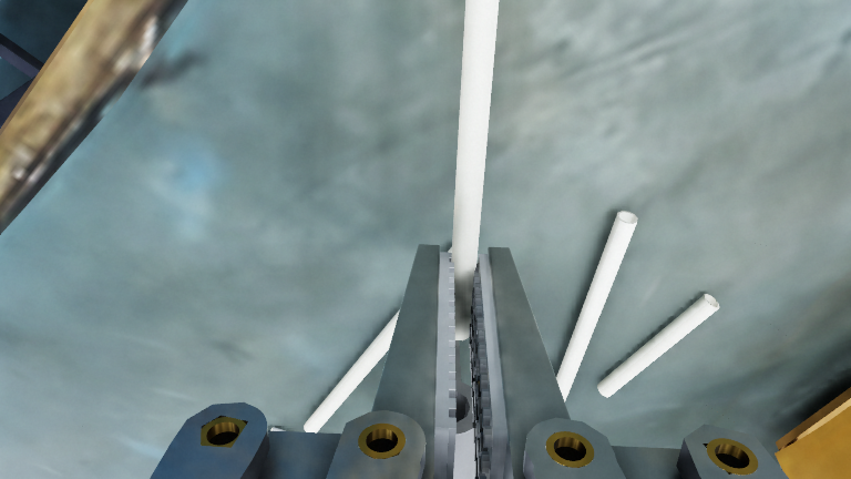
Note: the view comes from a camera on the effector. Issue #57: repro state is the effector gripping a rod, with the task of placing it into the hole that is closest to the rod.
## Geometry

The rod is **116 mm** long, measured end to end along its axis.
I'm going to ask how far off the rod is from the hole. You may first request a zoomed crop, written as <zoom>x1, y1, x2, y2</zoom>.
<zoom>250, 189, 540, 479</zoom>
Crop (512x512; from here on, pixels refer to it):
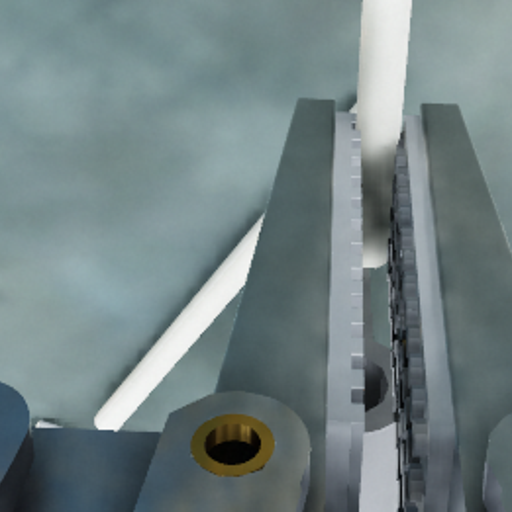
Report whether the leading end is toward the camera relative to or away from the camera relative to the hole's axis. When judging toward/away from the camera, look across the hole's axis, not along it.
toward
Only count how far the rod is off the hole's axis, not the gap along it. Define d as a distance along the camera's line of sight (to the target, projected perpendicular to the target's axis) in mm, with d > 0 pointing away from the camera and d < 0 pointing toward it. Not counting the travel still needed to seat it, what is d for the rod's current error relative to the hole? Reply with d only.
-3.2
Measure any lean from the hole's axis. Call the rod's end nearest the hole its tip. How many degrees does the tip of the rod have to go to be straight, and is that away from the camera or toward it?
5°, away from the camera
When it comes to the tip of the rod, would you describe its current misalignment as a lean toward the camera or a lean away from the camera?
Toward
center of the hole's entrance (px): [356, 383]
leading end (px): [369, 253]
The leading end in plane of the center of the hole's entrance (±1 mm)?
no
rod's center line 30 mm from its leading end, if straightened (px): [384, 76]
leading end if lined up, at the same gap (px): [368, 235]
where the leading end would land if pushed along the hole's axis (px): [357, 402]
